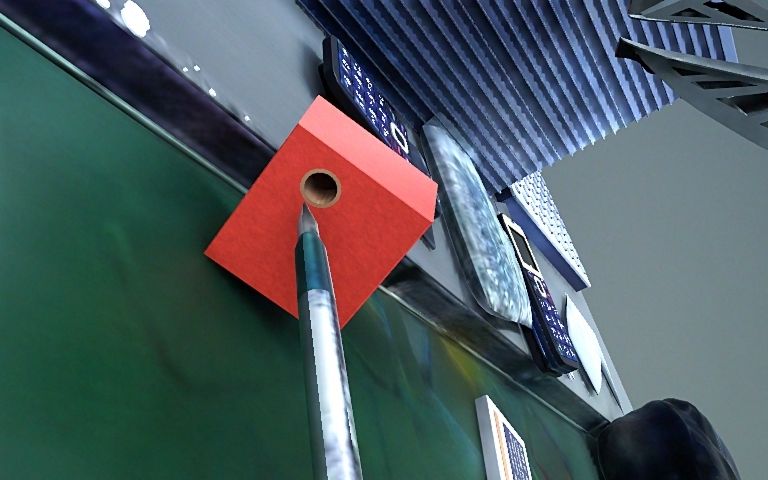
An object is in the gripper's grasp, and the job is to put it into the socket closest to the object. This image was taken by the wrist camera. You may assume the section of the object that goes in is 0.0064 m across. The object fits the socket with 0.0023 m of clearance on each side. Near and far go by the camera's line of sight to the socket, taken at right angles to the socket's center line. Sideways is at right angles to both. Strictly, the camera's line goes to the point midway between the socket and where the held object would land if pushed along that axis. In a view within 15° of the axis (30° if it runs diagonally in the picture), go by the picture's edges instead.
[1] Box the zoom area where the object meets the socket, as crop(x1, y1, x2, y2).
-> crop(250, 140, 370, 260)
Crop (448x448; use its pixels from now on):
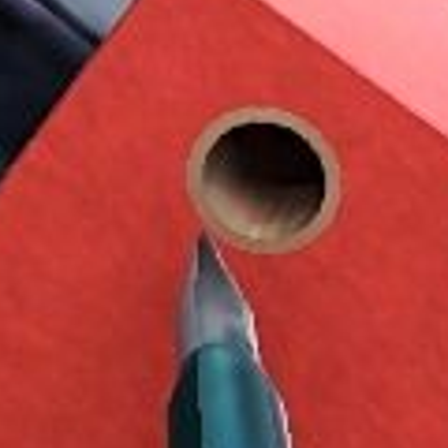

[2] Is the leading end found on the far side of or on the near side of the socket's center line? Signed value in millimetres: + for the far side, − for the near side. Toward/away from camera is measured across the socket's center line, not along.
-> 6.0

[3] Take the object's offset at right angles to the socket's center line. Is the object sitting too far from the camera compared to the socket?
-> Yes

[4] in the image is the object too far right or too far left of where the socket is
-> too far left

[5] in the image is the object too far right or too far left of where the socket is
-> too far left

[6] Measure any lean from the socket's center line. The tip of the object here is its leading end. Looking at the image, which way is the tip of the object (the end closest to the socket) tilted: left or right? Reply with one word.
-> left

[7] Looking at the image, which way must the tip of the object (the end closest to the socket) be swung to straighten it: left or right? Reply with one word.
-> right

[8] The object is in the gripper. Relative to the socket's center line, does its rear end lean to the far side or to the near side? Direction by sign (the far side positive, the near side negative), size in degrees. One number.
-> 3.2

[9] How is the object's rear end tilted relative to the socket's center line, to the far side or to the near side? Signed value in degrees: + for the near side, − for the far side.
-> -3.2

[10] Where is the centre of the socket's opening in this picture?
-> [264, 181]

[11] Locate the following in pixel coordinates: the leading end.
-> [202, 234]

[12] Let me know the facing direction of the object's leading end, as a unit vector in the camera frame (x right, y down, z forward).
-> [-0.14, -0.56, 0.82]

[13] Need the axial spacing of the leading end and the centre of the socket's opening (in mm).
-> 3.0

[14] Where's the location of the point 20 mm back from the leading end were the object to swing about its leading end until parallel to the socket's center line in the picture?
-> [157, 320]

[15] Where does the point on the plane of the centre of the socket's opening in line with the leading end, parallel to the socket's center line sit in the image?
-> [208, 222]

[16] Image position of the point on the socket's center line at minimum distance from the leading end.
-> [258, 192]

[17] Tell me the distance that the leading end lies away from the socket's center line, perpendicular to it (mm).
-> 6.6
